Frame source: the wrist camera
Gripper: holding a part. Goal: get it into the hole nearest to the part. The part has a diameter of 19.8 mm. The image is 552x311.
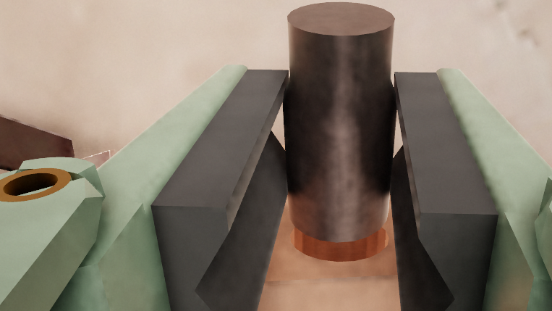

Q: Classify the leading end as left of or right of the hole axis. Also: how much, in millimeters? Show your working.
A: Leading end at (338, 209), hole at (339, 236)
Gap along the axis ≈ 9.1 mm
Pushed straight in, it lands at (337, 249)
Its miss has a component of 1.7 px left
Scale that way ≈ 4.73 px/mm
Offset = 1.7 / 4.73 = 0.4 mm
So: 0.4 mm left
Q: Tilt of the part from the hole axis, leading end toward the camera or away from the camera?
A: away
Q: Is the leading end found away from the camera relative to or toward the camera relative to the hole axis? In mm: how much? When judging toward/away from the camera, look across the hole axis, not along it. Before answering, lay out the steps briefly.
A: Leading end at (338, 209), hole at (339, 236)
Gap along the axis ≈ 9.1 mm
Pushed straight in, it lands at (337, 249)
Its miss has a component of 13.2 px toward the camera
Scale that way ≈ 2.3 px/mm
Offset = 13.2 / 2.3 = 5.7 mm
So: 5.7 mm toward
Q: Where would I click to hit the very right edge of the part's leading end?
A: (388, 210)
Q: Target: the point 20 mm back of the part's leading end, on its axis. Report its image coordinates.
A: (339, 119)
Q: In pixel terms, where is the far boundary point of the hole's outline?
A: (339, 214)
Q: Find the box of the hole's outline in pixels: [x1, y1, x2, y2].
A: [290, 214, 388, 261]
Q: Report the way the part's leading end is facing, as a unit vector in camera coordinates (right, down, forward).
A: [-0.02, 0.82, 0.58]
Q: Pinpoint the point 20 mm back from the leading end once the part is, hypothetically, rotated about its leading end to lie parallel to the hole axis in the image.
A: (340, 110)
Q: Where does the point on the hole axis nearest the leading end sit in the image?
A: (340, 197)
